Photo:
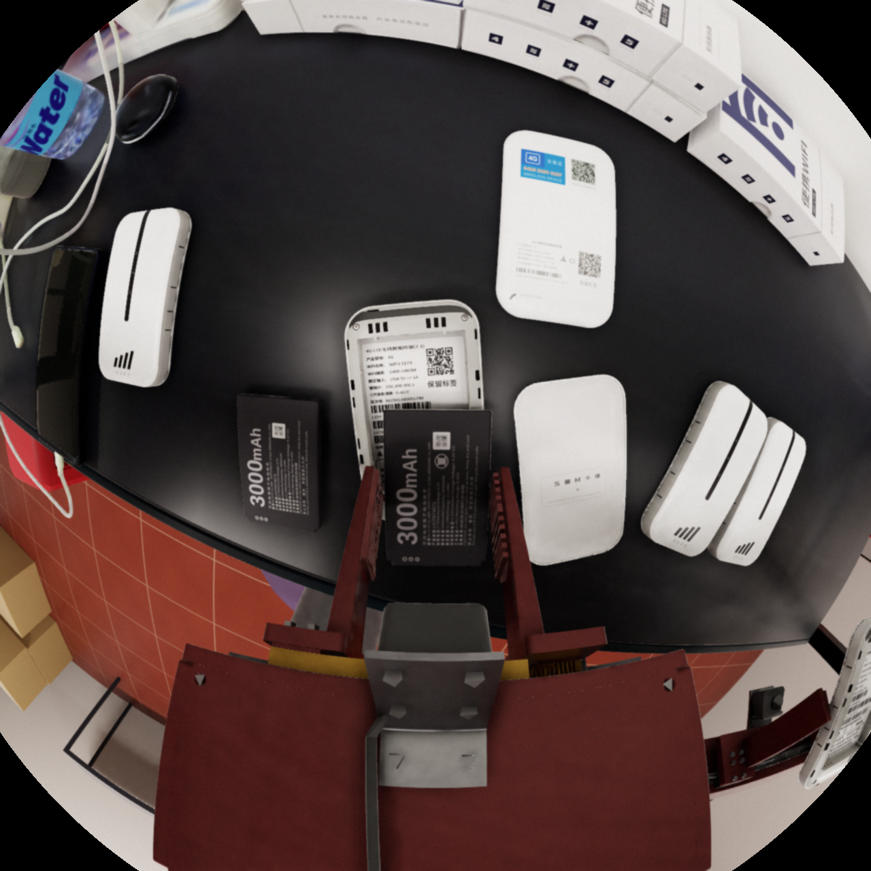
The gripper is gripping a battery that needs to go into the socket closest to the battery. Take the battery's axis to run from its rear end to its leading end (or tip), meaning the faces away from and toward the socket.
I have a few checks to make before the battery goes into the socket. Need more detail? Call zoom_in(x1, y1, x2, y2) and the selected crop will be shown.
zoom_in(230, 180, 720, 670)
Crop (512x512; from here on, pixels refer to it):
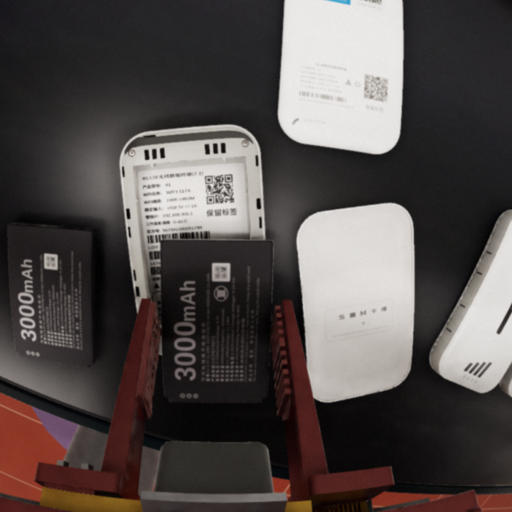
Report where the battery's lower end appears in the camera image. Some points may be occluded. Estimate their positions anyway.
[216, 322]
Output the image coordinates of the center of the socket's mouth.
[195, 247]
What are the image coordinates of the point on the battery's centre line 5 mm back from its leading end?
[216, 325]
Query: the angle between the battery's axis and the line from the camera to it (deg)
15.6°
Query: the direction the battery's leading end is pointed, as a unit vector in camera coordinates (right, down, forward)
[0.00, -0.12, 0.99]
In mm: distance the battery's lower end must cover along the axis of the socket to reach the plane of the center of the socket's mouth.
Hard to tell when looking along the axis: about 0 to 16 mm. A side view would settle it.
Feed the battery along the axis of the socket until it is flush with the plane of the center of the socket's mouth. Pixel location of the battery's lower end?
[216, 318]
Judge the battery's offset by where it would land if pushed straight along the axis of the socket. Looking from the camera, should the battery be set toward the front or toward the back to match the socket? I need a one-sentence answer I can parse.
It should be set toward the front.
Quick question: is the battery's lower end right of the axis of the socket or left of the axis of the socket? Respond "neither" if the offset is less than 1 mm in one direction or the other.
right
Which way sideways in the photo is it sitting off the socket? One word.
right
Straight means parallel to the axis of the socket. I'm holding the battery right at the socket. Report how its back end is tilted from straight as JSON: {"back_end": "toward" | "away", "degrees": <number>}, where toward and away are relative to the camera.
{"back_end": "toward", "degrees": 7.4}
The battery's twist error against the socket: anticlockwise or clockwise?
The twist error is clockwise.
